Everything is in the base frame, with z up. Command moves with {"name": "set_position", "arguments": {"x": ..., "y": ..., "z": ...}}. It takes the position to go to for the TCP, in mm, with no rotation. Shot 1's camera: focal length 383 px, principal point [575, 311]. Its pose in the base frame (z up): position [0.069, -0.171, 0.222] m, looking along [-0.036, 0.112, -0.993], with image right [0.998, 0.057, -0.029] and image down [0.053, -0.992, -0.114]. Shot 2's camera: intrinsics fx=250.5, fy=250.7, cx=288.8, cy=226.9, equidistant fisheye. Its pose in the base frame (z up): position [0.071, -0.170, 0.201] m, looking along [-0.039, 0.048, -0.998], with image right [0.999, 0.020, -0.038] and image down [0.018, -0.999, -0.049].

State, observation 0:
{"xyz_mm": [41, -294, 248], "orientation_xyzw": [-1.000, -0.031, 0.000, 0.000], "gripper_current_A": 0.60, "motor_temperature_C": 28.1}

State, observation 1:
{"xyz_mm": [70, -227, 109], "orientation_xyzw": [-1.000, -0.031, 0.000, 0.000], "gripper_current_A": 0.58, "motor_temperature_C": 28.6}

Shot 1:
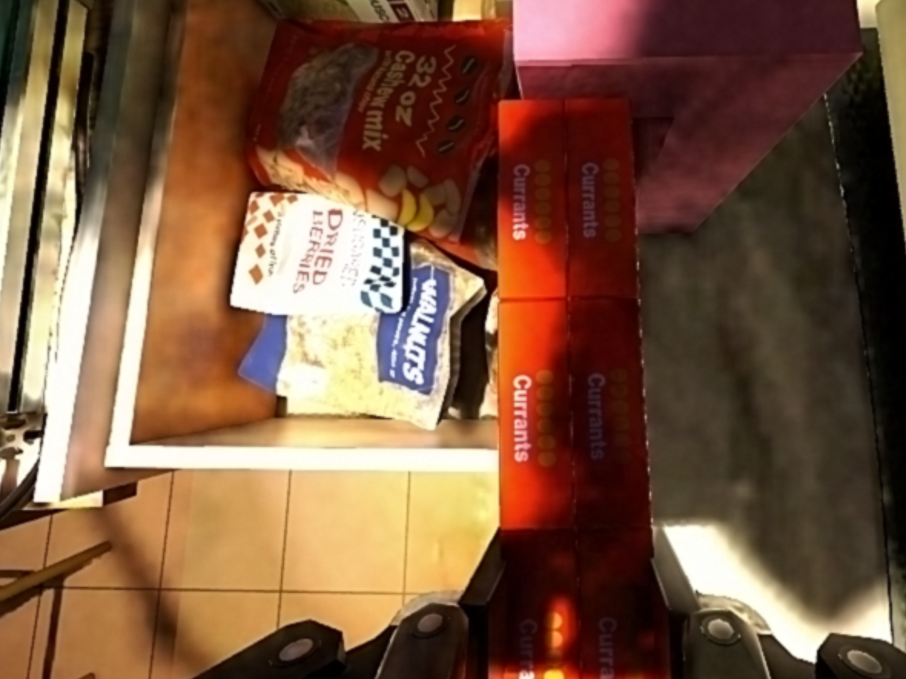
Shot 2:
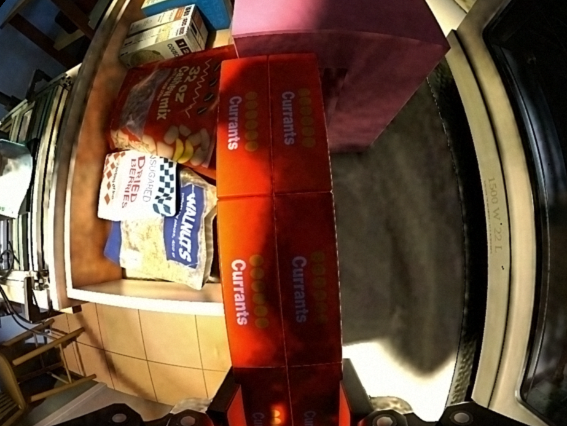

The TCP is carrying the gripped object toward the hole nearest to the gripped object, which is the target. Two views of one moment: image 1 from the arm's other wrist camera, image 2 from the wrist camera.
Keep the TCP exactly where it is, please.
{"name": "set_position", "arguments": {"x": 70, "y": -227, "z": 109}}
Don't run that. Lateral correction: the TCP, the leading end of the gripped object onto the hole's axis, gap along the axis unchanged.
{"name": "set_position", "arguments": {"x": 84, "y": -226, "z": 95}}
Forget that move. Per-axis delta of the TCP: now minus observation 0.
[29, 67, -139]
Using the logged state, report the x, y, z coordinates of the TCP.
[70, -227, 109]
